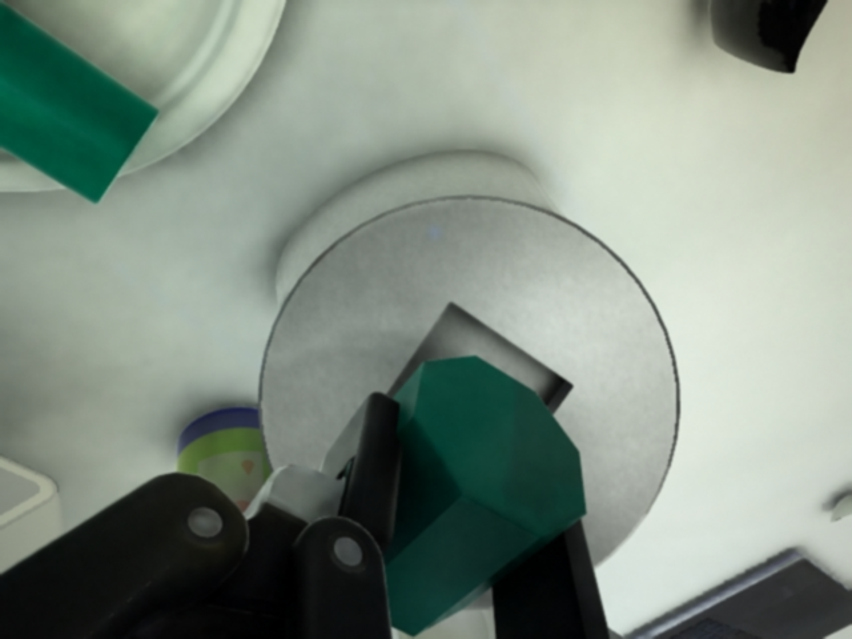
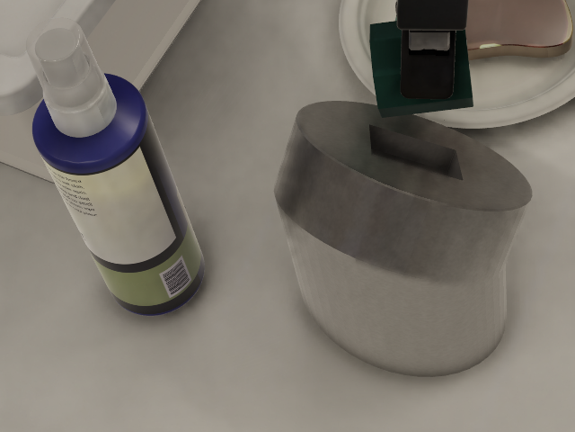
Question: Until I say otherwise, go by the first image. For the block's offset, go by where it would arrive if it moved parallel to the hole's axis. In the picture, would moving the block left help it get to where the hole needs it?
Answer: No

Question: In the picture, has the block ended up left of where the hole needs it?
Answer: Yes

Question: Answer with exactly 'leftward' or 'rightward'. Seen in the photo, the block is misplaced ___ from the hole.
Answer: leftward

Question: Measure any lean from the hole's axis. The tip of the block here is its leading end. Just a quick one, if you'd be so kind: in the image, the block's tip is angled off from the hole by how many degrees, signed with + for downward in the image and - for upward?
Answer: -28.3°

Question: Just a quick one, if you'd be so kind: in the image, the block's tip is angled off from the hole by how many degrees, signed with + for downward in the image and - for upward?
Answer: -28.3°

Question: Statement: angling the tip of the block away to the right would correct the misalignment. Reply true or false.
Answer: false

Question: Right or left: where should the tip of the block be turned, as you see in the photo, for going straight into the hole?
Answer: left
